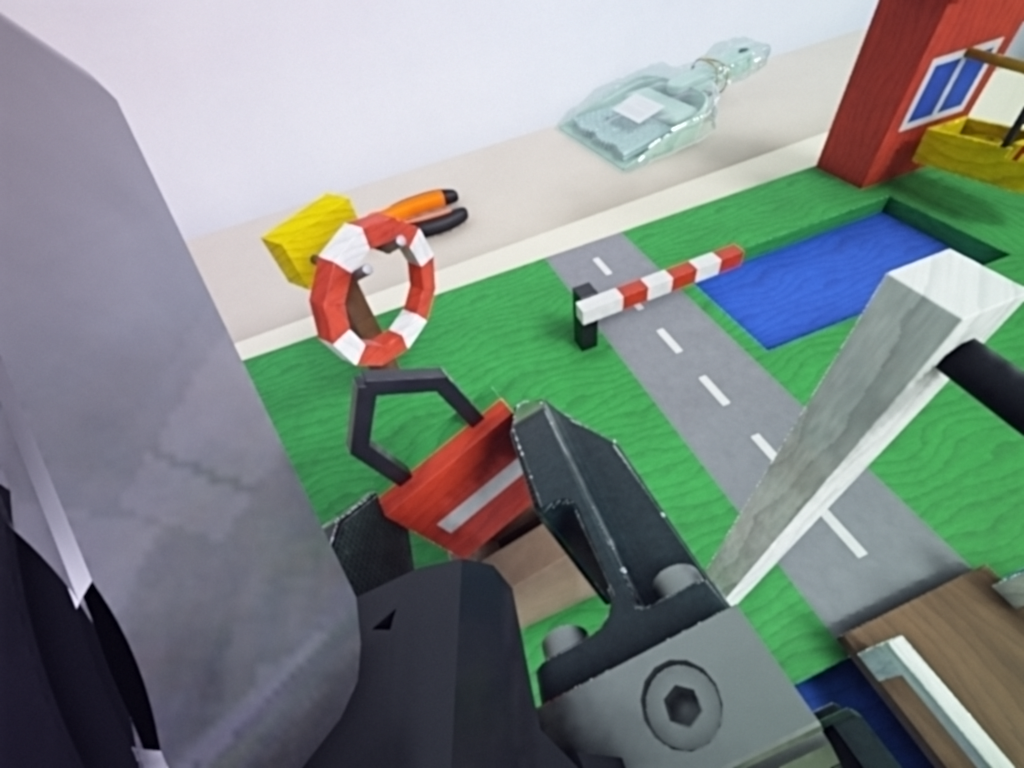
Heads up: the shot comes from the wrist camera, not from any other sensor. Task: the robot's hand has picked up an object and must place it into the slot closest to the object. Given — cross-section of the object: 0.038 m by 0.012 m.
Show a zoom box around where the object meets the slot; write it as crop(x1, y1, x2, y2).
crop(280, 160, 750, 630)
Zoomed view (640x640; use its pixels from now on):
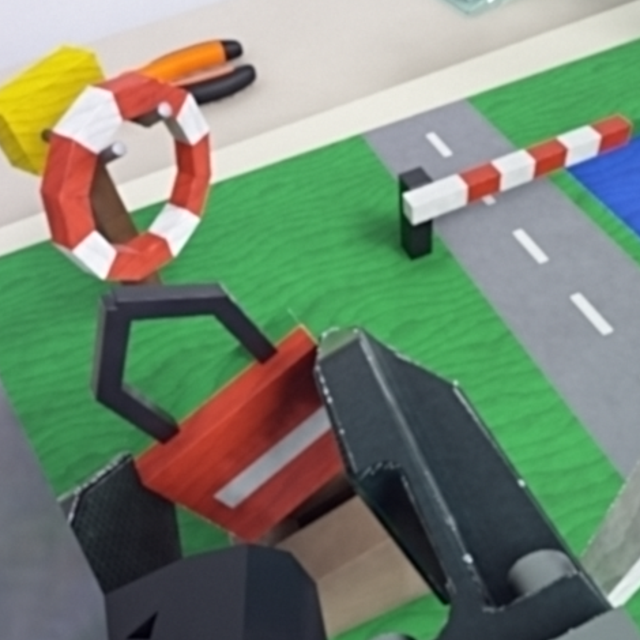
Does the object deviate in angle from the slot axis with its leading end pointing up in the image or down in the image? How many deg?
5 degrees down
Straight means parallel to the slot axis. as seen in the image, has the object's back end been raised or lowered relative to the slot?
it's been raised.
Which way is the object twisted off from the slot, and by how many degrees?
Counterclockwise, 11°
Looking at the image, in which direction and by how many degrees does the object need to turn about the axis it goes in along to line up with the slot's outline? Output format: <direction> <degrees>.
clockwise 11
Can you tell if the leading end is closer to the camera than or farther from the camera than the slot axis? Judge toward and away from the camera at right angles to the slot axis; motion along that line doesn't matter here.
closer
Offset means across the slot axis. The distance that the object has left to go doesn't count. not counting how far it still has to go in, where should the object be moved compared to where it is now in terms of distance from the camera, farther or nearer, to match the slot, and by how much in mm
farther, 0.8 mm
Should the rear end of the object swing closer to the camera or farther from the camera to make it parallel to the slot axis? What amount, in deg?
0 degrees
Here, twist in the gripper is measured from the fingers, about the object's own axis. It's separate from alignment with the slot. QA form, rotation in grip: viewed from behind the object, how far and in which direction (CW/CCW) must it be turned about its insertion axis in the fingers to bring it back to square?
12° CW
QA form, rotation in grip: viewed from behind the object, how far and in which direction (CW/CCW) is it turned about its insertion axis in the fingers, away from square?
12° CCW
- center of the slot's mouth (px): (327, 482)
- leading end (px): (306, 467)
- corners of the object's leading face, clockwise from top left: (228, 502), (357, 396), (387, 431), (250, 545)
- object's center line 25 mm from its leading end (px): (252, 421)
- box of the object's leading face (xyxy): [228, 396, 387, 545]
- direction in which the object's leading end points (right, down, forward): [0.40, 0.55, 0.73]
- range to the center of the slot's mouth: 15.2 cm
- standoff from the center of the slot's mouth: 12.6 mm
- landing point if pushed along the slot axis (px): (330, 482)
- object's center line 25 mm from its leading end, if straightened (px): (245, 431)
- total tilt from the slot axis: 5 degrees
